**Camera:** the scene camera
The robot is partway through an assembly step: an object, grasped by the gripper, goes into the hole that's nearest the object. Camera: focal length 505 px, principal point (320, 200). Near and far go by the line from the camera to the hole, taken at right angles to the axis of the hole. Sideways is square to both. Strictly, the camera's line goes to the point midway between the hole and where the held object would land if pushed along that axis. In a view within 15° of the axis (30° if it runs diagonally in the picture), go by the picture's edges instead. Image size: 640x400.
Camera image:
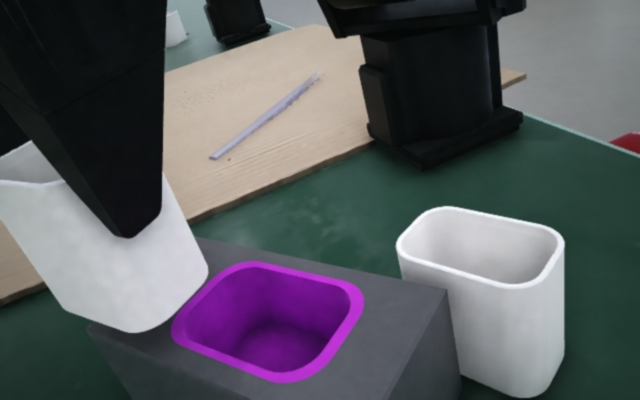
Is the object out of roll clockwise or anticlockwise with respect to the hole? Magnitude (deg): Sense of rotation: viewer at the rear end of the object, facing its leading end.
Anticlockwise, 2°
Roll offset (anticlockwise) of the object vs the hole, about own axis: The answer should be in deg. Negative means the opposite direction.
2
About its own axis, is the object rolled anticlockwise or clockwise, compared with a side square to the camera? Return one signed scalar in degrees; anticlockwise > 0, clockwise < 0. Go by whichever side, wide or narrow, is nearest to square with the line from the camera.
25
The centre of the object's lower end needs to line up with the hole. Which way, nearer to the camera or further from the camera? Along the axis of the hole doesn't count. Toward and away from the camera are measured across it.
Nearer
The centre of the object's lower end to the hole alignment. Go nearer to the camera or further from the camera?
Nearer
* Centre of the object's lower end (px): (135, 287)
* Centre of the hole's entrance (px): (264, 312)
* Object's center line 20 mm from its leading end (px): (100, 228)
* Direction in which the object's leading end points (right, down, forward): [0.25, 0.83, 0.49]
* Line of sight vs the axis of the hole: 50°
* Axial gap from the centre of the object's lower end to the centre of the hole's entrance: 14.8 mm
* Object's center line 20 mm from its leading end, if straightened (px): (101, 228)
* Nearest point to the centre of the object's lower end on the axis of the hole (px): (247, 271)
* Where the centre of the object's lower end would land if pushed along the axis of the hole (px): (157, 325)
